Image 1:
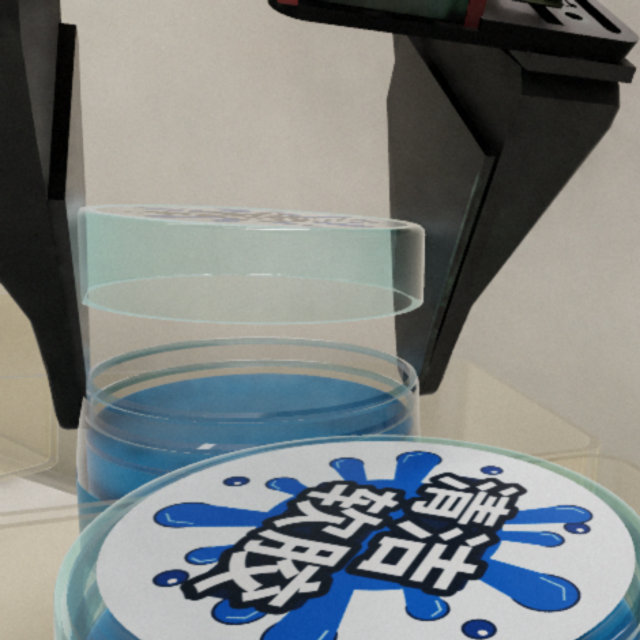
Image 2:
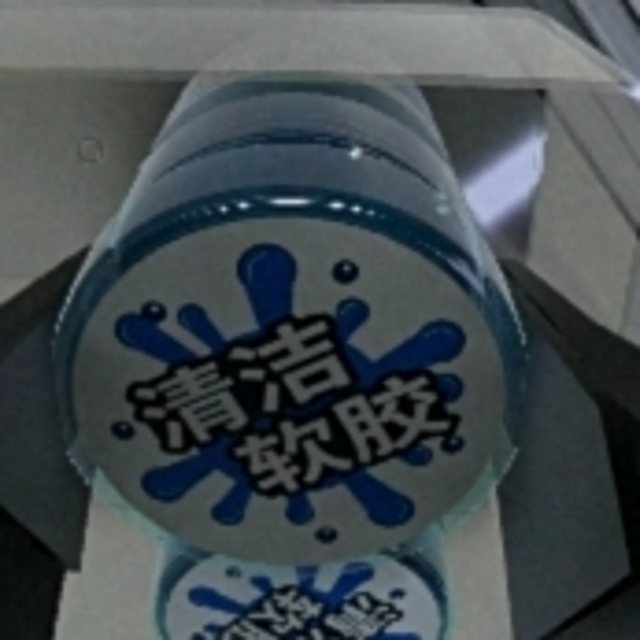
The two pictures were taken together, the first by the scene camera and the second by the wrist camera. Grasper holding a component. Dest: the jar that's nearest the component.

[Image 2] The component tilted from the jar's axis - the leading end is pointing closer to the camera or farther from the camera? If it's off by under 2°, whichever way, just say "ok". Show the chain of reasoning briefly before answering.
If it were straight, the component would be seen about 34° from end-on
It's seen about 33° from end-on
Its tail end leans 34 - 33 = 1° closer to the camera, so its leading end points farther from the camera
Answer: ok
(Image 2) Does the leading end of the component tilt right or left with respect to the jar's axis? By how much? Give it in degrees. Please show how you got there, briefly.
Leading end at [291, 352]
10 mm back along its center line: [289, 391]
If it were straight, that would be at [289, 391]
The difference has a component of 0.3 px right
At about 7.26 px/mm, that's 0.3 / 7.26 = 0.0 mm
Its tail end leans asin(0.0 / 10) = 0° that way
Answer: 0°
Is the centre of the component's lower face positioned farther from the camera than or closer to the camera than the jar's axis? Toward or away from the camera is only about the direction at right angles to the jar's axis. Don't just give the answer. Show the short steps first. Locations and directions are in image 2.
Image 2: leading end at [291, 352], jar at [292, 319]
Image 1: leading end at [259, 295], jar at [260, 368]
Let g be the gap along the axis, d the offset away from image 2's camera, and s the offset to the right in image 2
s ≈ 0.1 mm
In image 2 it looks 4.9 mm out along the axis: 0.52 g + 0.85 d = 4.9
In image 1 it looks 14.8 mm out along the axis: 0.97 g - 0.25 d + 0.03 s = 14.8
Solving: g = 14.5 mm, d = -3.1 mm
Answer: closer
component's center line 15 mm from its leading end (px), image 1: [260, 220]
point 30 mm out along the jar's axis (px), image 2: [285, 434]
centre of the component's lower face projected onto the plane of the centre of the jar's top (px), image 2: [294, 302]
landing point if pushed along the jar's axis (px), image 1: [259, 364]
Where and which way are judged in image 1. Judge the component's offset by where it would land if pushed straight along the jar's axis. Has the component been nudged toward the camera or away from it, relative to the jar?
Away from it
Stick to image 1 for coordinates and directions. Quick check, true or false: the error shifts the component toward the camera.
False
